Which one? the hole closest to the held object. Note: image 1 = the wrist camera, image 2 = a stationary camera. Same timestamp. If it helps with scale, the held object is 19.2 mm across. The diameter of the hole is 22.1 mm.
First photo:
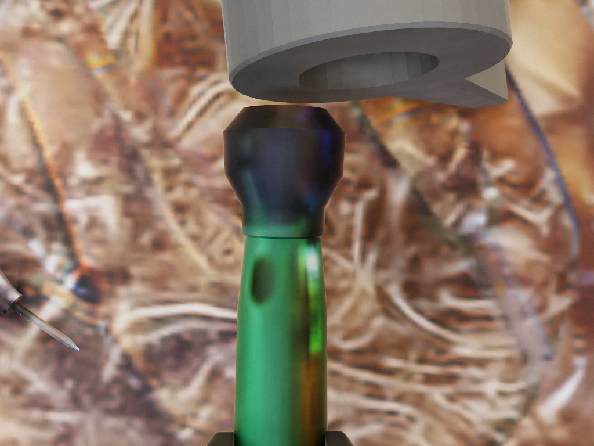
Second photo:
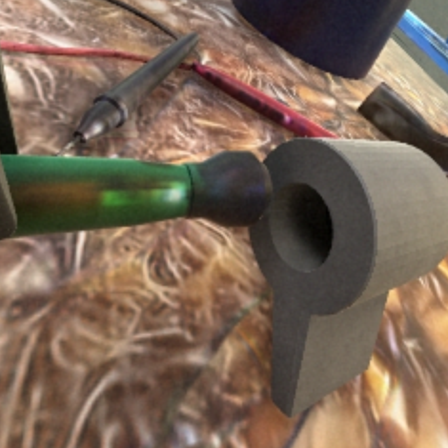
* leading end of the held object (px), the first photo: (284, 109)
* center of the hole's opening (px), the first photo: (367, 72)
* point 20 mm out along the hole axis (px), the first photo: (380, 199)
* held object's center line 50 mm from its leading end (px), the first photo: (280, 420)
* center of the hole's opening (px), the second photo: (297, 226)
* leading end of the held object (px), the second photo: (258, 188)
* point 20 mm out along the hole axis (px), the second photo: (229, 238)
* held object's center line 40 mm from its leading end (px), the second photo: (84, 194)
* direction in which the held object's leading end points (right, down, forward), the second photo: [0.87, -0.05, 0.49]
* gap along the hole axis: 0.0044 m
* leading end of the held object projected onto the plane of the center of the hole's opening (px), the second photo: (271, 187)
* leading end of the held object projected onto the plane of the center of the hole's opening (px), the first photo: (281, 81)
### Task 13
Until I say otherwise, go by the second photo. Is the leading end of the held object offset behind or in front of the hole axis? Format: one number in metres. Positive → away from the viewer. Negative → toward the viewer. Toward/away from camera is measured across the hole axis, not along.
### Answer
+0.0083
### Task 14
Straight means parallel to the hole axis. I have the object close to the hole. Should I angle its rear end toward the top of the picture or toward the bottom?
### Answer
Bottom
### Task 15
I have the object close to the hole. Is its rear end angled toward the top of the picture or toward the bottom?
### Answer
Top
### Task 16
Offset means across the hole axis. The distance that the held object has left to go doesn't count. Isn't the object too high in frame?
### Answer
Yes
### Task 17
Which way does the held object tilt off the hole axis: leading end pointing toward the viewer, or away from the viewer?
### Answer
toward
